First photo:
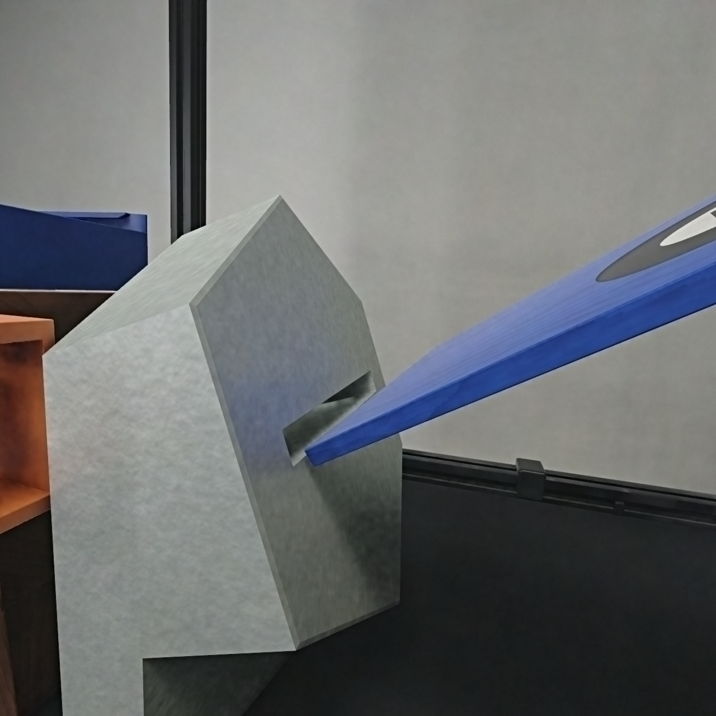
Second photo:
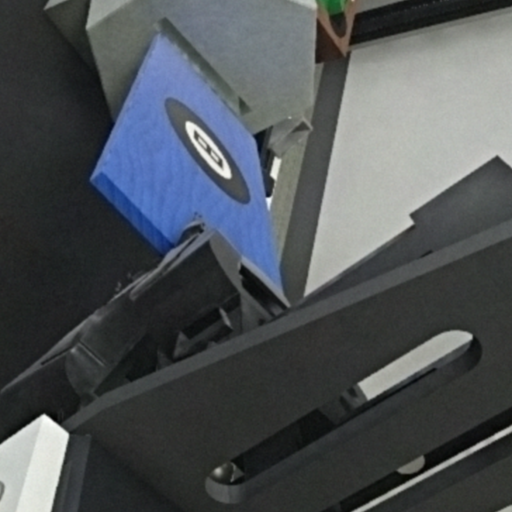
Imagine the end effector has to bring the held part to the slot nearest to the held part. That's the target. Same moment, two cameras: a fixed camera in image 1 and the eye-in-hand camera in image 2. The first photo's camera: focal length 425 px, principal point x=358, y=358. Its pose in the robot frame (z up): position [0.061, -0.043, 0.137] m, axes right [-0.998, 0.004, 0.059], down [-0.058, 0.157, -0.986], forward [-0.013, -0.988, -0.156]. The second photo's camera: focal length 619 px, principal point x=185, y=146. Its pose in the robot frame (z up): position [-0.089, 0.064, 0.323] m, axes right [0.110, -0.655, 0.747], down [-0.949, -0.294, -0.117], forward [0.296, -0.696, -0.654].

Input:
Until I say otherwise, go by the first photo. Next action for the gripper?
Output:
Tilt the held part's tail end 10.2 degrees down in the image and 24.7 degrees away from the camera, pivoting on its leading end. Turn it 4.7 degrees clockwise, as seen from its tail end. Then guide it straight in.
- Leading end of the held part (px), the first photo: x=389, y=393
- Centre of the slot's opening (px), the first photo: x=343, y=404
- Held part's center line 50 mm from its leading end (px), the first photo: x=526, y=324
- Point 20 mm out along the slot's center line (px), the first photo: x=398, y=391
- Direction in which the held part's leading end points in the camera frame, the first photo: [-0.66, 0.40, 0.64]
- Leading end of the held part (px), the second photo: x=206, y=90
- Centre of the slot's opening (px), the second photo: x=205, y=70
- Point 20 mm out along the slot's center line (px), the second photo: x=206, y=94
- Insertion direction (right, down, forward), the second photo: [0.01, -0.74, 0.67]
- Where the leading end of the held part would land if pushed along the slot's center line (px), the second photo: x=206, y=70
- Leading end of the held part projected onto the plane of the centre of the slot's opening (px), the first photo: x=343, y=404
